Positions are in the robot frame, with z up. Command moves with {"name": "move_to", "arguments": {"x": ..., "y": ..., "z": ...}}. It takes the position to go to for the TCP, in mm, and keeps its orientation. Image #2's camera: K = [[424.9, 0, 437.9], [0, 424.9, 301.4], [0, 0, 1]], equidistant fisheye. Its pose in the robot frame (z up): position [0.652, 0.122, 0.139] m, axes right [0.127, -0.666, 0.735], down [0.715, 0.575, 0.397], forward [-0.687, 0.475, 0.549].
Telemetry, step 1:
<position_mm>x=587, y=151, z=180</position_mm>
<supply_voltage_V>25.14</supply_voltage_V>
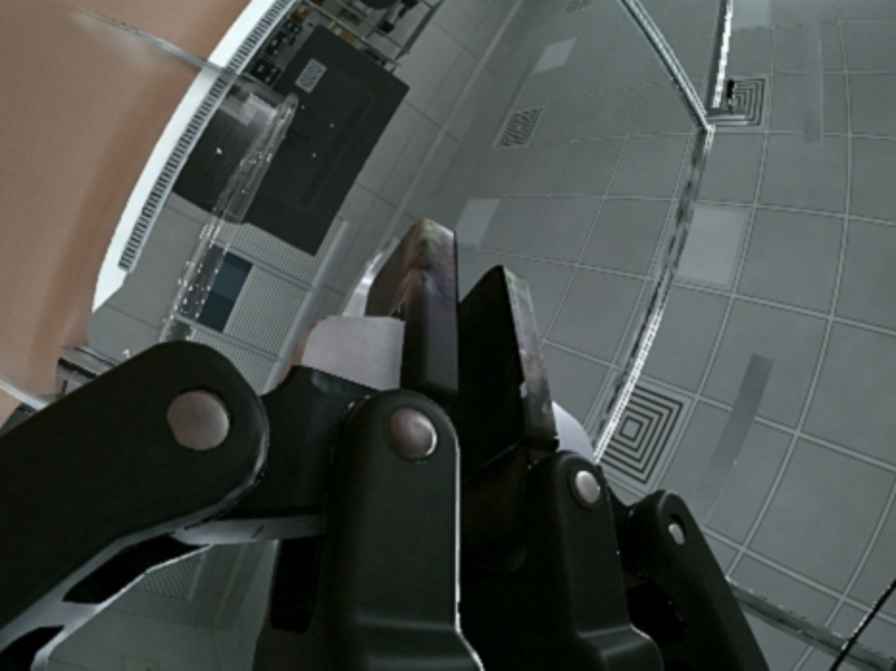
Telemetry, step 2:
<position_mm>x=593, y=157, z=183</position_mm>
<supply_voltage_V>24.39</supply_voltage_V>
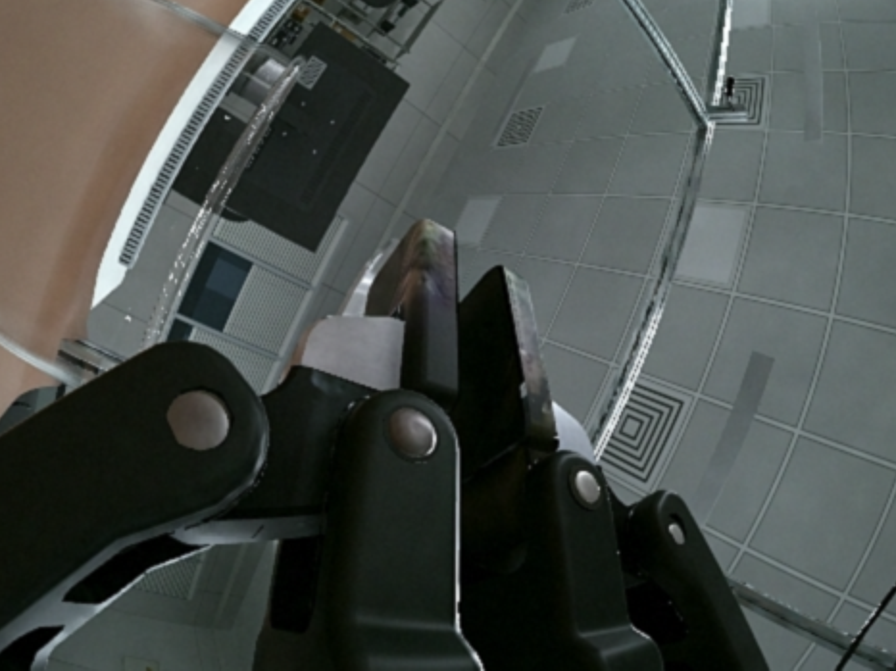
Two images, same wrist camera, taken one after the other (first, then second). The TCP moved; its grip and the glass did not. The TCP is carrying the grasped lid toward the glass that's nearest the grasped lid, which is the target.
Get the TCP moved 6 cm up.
{"name": "move_to", "arguments": {"x": 593, "y": 157, "z": 243}}
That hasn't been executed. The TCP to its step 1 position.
{"name": "move_to", "arguments": {"x": 587, "y": 151, "z": 180}}
